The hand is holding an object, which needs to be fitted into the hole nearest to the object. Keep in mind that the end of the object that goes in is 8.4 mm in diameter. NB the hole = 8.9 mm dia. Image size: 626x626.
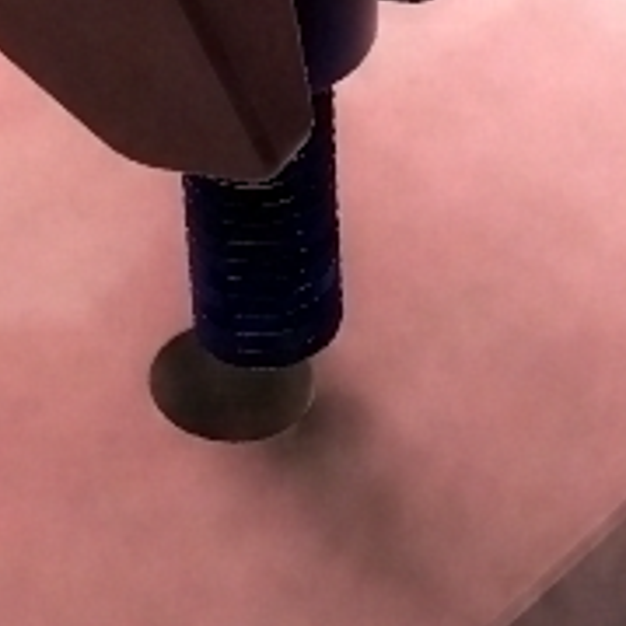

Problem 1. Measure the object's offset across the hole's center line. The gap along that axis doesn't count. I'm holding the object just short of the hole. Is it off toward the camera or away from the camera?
It's off away from the camera.
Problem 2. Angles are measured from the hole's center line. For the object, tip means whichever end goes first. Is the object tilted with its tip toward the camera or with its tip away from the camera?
It's tilted 3° with its tip toward the camera.
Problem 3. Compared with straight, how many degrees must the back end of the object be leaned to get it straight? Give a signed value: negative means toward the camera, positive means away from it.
-3°
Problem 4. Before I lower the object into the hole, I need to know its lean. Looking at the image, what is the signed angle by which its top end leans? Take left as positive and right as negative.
4°
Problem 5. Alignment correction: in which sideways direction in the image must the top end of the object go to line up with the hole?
Right
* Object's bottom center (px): [268, 324]
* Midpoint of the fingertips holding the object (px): [302, 55]
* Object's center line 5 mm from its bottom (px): [266, 255]
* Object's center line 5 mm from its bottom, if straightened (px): [272, 259]
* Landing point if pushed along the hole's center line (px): [265, 361]
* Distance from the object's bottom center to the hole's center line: 2 mm
